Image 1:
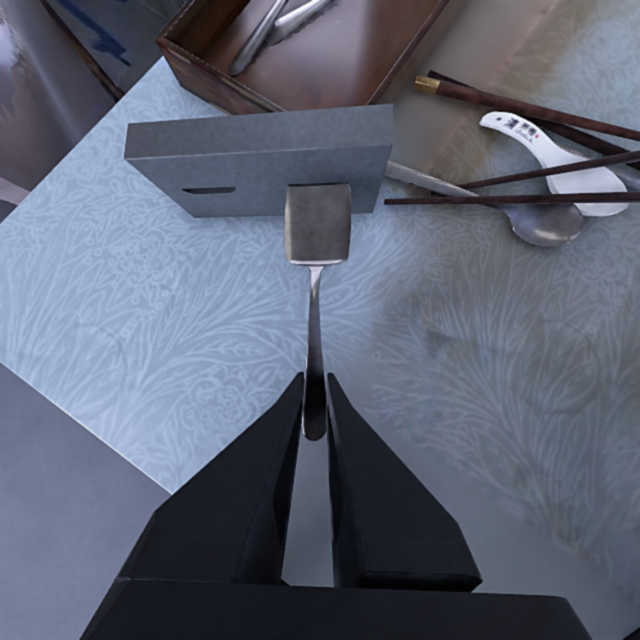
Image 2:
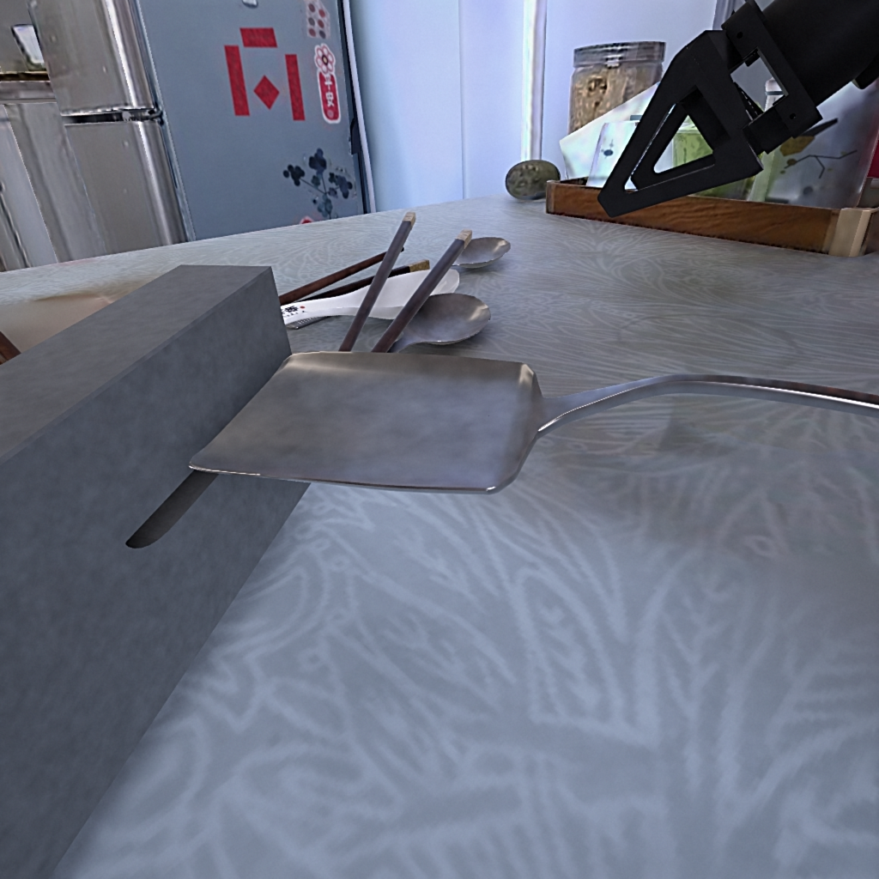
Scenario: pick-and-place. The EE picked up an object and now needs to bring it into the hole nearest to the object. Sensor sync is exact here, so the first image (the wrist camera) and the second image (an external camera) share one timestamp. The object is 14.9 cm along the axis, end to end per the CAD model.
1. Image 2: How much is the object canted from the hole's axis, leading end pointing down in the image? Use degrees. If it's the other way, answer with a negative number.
+1
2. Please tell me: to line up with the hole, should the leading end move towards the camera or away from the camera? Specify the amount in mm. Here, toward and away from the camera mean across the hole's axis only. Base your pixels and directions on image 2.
9 mm away
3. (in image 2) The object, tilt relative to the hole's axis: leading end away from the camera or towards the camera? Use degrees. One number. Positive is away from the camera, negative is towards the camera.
0
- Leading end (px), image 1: (317, 185)
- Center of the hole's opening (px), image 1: (318, 186)
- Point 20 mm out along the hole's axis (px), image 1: (317, 213)
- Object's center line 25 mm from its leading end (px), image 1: (317, 224)
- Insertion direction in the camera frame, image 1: [0.03, -1.00, 0.09]
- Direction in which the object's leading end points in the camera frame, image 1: [0.01, -0.99, 0.10]
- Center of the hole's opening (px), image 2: (201, 477)
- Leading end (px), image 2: (244, 406)
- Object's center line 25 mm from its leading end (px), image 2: (379, 414)
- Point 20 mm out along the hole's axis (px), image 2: (295, 488)
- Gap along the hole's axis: 13 mm
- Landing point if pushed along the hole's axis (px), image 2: (180, 401)
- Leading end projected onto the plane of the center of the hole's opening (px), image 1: (318, 165)
